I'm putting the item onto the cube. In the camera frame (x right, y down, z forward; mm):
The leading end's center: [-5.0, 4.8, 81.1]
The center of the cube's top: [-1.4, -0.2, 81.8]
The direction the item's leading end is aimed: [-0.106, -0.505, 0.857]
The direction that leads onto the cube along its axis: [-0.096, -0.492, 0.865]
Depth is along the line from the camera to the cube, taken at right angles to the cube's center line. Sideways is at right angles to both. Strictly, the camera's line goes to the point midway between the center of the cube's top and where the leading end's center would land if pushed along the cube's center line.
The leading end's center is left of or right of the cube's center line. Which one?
Left
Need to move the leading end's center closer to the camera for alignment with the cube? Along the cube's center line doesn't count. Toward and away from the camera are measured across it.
Yes
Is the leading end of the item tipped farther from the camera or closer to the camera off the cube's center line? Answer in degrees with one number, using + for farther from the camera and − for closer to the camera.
-1
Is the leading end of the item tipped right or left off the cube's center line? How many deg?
0 deg
